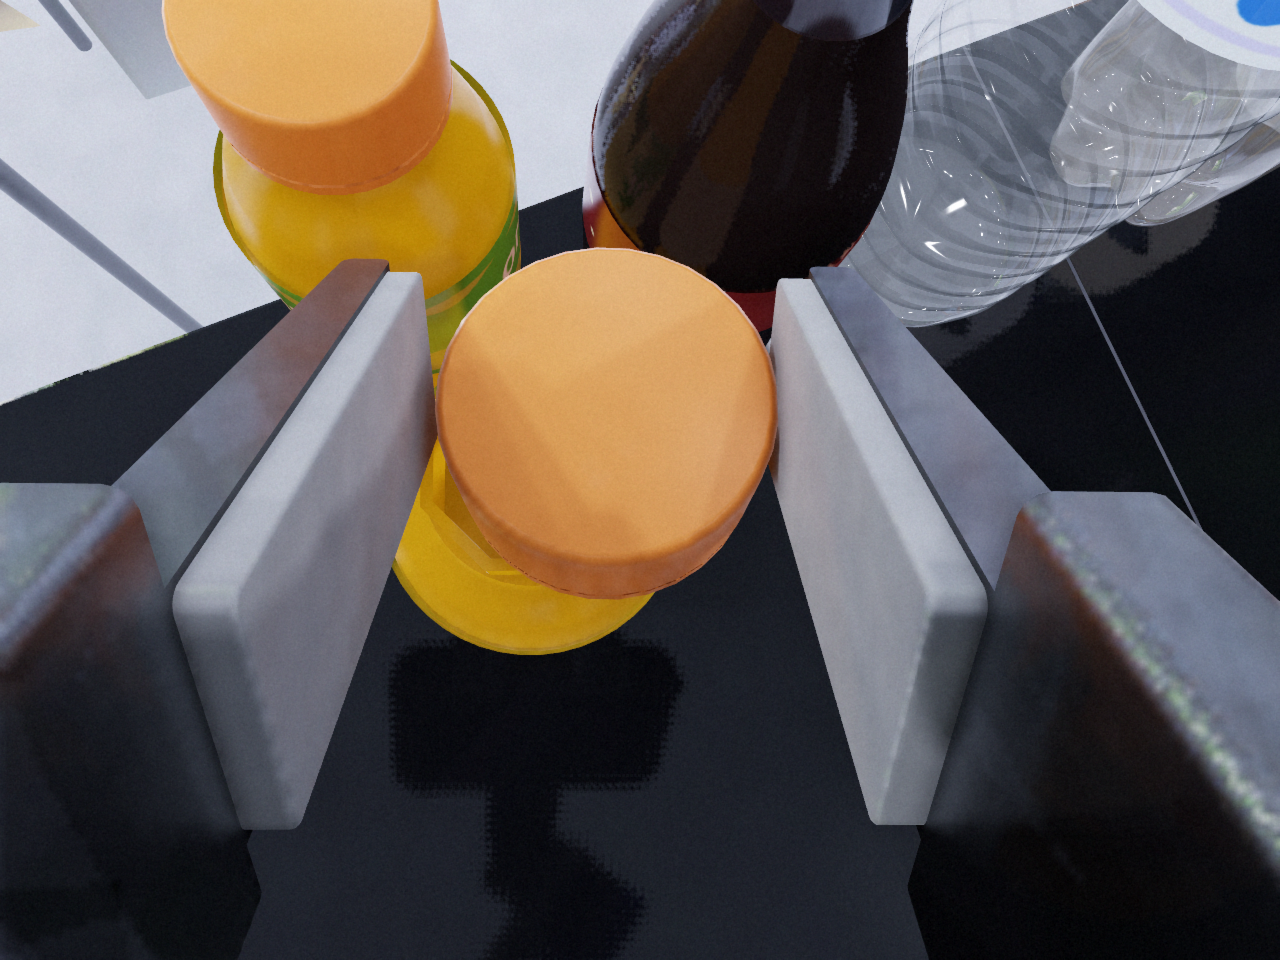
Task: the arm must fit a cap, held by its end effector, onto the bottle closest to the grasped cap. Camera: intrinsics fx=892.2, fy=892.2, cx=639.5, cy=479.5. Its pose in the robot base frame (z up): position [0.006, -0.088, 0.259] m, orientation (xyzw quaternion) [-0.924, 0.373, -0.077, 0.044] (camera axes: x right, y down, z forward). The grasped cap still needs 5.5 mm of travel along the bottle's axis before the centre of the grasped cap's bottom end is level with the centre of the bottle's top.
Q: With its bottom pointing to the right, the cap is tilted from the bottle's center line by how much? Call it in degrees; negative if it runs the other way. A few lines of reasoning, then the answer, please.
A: Bottom at (607, 455)
10 mm back along its center line: (607, 423)
If it were straight, that would be at (614, 438)
The difference has a component of 6.8 px to the left
At about 9.97 px/mm, that's 6.8 / 9.97 = 0.7 mm
Its upper end leans asin(0.7 / 10) = 4° that way, so its bottom points to the right
So: +4
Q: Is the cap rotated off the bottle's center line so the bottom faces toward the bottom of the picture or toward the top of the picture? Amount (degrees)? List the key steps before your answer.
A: Bottom at (607, 455)
10 mm back along its center line: (607, 423)
If it were straight, that would be at (614, 438)
The difference has a component of 15.2 px toward the top of the picture
At about 9.82 px/mm, that's 15.2 / 9.82 = 1.5 mm
Its upper end leans asin(1.5 / 10) = 9° that way, so its bottom points toward the bottom of the picture
So: down, 9°
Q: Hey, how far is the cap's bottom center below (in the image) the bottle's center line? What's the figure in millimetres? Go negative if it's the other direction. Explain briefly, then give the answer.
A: Bottom at (607, 455), bottle at (531, 461)
Gap along the axis ≈ 5.5 mm
Pushed straight on, it lands at (604, 462)
Its miss has a component of 0.0 px toward the bottom of the picture
Scale that way ≈ 8.48 px/mm
Offset = 0.0 / 8.48 = 0.0 mm
So: 0.0
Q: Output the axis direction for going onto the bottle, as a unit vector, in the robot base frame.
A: [0.00, 0.00, -1.00]
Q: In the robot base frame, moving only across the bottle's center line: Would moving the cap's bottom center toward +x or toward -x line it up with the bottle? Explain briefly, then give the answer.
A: Move to the right ≈ -8.4 mm, along [0.71, -0.70, 0.00]
Move toward the bottom of the picture ≈ 0.0 mm, along [-0.70, -0.71, 0.00]
x: -8.4 × 0.71 + 0.0 × -0.7 = -6.0 mm
So: -x
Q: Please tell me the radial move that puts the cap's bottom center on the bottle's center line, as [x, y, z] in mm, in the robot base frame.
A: [-6.0, 5.9, 0.0]
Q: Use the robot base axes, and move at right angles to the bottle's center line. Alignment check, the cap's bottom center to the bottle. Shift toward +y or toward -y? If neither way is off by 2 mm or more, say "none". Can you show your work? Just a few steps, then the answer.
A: Move to the right ≈ -8.4 mm, along [0.71, -0.70, 0.00]
Move toward the bottom of the picture ≈ 0.0 mm, along [-0.70, -0.71, 0.00]
y: -8.4 × -0.7 + 0.0 × -0.71 = 5.9 mm
So: +y
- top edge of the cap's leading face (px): (608, 322)
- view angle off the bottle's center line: 9°
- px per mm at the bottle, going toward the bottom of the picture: 8.5
